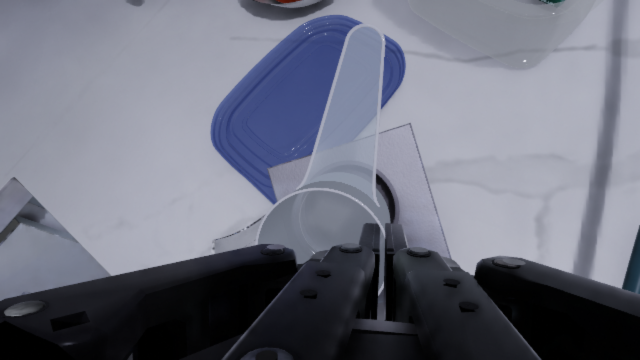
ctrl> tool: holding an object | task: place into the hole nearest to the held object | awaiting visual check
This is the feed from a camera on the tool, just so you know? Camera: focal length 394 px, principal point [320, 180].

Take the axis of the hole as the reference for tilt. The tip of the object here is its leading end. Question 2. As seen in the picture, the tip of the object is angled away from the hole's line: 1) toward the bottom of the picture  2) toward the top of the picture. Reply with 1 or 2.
2

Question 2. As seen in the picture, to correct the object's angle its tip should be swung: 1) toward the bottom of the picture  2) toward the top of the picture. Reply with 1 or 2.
1

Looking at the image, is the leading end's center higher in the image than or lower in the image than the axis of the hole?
lower

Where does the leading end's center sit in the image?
[340, 220]

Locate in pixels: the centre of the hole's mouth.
[348, 210]

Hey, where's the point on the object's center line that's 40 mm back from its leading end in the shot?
[324, 248]

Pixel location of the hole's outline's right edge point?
[395, 211]

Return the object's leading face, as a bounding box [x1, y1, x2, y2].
[293, 172, 389, 266]

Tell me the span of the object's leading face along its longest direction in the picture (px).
97 px

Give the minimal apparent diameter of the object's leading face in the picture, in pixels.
92 px

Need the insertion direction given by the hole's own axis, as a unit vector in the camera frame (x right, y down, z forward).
[0.20, -0.06, 0.98]

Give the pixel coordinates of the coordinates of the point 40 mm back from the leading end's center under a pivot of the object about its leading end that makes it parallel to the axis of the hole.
[323, 238]

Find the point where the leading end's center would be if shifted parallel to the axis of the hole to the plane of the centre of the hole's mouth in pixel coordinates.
[346, 213]
